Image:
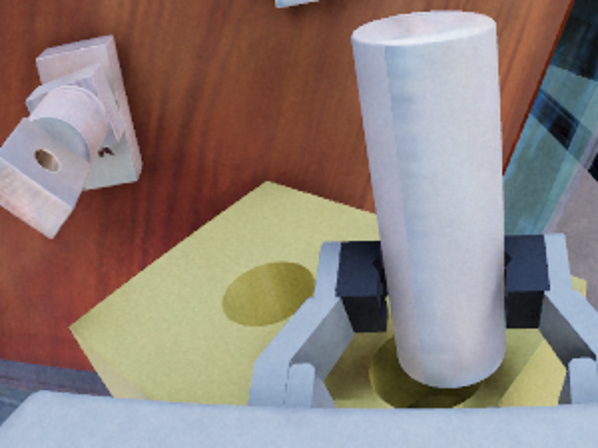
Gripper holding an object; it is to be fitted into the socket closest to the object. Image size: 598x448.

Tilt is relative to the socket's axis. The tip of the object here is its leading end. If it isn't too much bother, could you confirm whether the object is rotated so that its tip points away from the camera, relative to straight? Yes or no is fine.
No
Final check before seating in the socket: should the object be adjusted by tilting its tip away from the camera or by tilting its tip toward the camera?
It should be adjusted by tilting its tip 4.0° away from the camera.
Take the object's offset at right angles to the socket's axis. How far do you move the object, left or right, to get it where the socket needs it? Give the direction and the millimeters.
7 mm left
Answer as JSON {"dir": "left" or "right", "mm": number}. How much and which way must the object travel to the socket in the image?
{"dir": "left", "mm": 7}
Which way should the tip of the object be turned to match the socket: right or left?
Right
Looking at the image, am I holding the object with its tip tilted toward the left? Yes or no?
Yes
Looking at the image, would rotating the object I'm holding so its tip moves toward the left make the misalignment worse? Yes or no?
Yes
